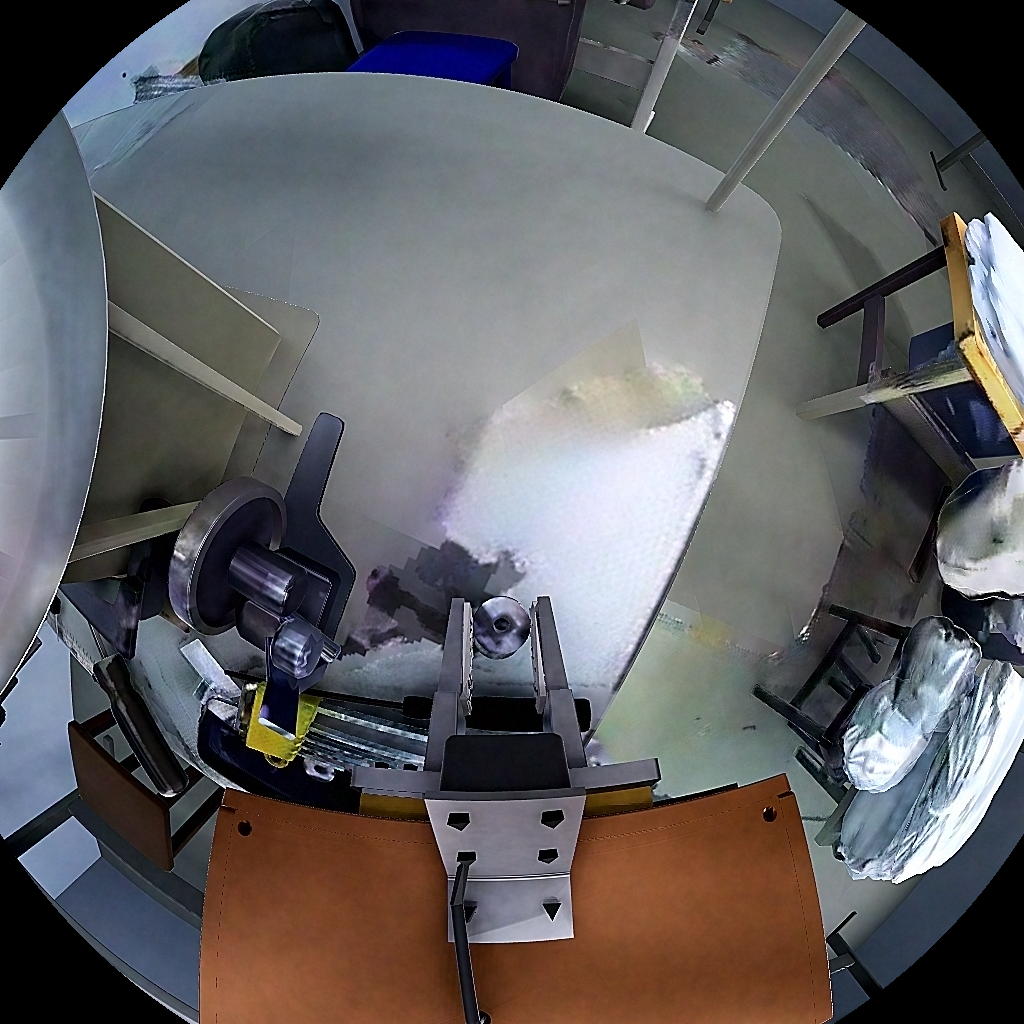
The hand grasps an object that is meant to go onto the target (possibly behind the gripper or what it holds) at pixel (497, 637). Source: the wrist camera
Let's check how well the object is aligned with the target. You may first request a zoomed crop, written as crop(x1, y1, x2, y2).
crop(430, 510, 620, 700)
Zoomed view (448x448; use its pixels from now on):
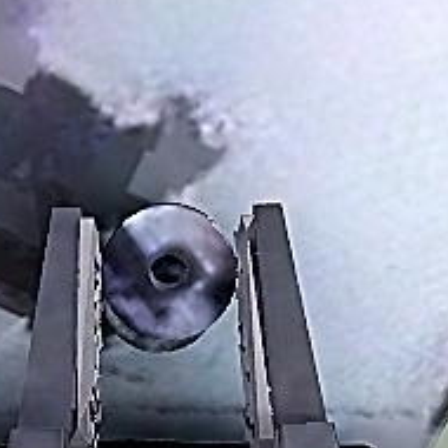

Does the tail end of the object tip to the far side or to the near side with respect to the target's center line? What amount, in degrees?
9° to the near side

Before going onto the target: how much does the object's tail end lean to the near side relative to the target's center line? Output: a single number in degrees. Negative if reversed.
9

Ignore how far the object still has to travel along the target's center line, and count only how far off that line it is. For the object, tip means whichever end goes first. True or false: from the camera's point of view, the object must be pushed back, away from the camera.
True

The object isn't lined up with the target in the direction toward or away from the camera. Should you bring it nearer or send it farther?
Farther

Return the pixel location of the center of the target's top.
(159, 301)

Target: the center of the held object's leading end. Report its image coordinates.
(168, 266)

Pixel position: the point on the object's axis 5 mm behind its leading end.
(168, 270)

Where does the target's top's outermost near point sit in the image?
(158, 247)

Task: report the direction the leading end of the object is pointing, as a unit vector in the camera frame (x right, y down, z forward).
[-0.03, 0.14, 0.99]

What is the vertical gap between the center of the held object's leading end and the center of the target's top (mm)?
23.2

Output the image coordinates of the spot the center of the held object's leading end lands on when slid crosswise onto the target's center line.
(159, 343)

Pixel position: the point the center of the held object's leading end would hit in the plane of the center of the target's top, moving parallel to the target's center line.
(167, 232)
